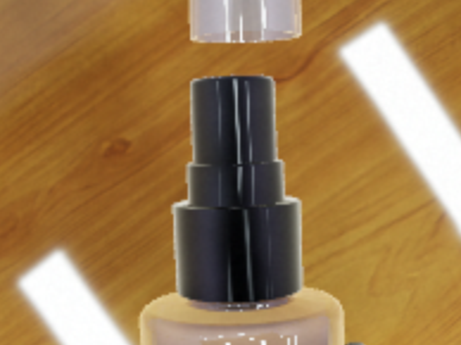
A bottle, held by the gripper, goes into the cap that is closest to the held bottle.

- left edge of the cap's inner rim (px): (195, 39)
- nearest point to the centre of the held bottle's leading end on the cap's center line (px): (247, 77)
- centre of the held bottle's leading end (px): (231, 78)
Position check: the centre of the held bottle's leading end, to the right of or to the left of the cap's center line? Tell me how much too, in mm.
2.7 mm left
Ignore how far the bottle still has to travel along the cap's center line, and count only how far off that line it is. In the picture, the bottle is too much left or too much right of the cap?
Too much left
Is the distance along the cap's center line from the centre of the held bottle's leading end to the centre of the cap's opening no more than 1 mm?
no
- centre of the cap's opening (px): (246, 37)
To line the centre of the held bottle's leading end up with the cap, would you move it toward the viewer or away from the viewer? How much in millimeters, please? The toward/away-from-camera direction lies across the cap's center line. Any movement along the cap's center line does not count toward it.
Can't tell exactly from this view: somewhere between 5.0 mm toward and 12.0 mm away. A closer look or another angle would help.
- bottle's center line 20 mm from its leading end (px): (236, 192)
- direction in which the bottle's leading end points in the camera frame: [-0.03, -0.98, -0.18]
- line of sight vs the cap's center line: 84°
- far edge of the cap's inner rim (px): (245, 42)
